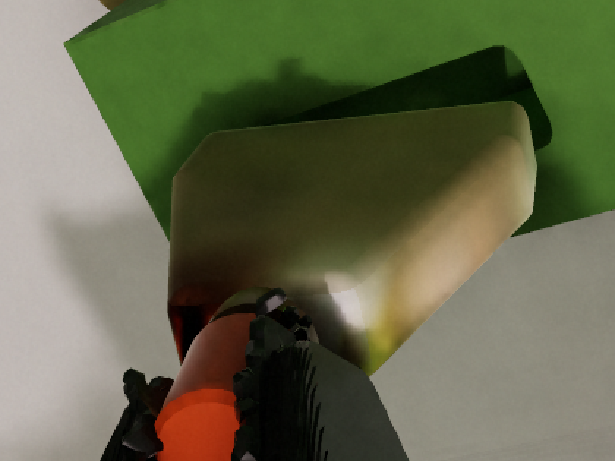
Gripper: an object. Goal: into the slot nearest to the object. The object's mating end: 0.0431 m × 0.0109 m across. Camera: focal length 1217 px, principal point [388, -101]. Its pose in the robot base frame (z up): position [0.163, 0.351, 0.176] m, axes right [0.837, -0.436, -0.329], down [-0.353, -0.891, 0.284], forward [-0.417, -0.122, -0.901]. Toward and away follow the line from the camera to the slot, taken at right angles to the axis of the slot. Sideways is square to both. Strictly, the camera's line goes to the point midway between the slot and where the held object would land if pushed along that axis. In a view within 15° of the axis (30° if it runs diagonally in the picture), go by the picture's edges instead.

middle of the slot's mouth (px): [374, 144]
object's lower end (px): [368, 150]
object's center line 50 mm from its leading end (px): [235, 386]
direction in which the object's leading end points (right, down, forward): [0.22, -0.22, 0.95]
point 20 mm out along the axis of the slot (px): [315, 225]
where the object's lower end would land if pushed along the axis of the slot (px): [376, 140]
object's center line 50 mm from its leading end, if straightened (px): [176, 413]

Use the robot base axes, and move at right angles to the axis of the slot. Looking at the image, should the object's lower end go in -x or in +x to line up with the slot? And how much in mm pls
-x, 0.5 mm

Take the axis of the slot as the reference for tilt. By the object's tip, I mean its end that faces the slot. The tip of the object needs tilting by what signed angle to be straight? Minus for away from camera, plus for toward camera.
+8°

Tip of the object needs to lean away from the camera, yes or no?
No

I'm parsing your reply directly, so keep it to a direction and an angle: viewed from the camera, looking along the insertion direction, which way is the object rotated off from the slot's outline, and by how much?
clockwise 15°

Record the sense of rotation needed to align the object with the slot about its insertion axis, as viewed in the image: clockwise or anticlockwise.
anticlockwise

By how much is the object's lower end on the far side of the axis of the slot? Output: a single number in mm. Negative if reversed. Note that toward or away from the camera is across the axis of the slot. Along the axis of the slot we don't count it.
-0.6

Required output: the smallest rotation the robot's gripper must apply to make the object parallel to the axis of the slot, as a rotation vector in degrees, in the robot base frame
[1, -8, 0]

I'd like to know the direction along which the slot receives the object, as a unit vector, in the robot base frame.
[0.00, 0.00, -1.00]

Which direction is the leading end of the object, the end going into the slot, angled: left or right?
left

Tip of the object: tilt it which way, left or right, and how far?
3° to the right
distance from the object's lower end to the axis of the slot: 0.7 mm
